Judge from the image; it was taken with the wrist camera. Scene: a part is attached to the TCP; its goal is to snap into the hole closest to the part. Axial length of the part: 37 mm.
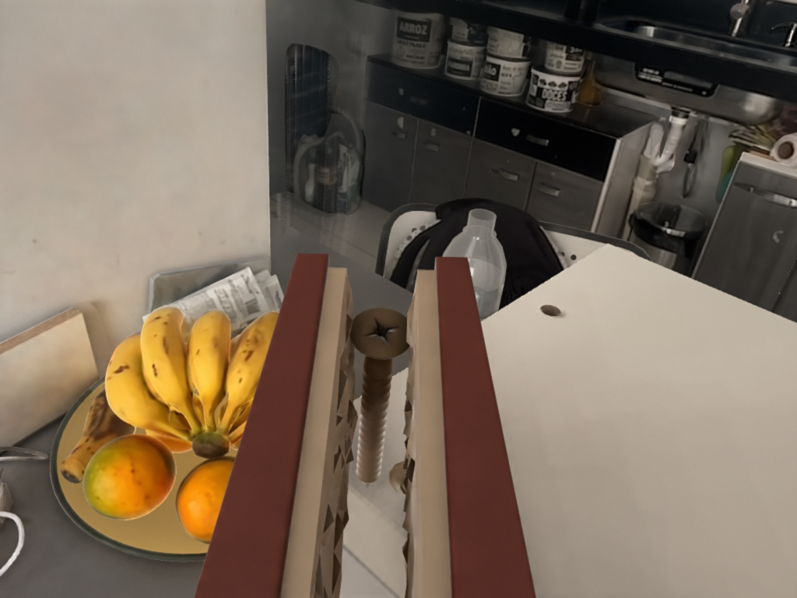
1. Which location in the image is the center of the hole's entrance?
(413, 478)
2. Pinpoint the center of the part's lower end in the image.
(366, 487)
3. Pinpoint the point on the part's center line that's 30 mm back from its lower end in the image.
(378, 367)
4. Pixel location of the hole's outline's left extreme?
(392, 475)
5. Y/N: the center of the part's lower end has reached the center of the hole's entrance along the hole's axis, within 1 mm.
yes
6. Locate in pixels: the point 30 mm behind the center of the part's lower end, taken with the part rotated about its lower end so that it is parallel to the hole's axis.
(382, 328)
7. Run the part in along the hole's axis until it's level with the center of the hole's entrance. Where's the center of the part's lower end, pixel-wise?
(366, 490)
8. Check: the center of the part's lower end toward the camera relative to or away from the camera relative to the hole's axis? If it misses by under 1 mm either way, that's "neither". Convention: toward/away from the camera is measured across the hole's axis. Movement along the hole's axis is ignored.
toward
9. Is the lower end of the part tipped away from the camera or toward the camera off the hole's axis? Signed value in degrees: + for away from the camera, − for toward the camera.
13
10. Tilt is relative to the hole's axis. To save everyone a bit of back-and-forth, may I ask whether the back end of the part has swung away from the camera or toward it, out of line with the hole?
Toward
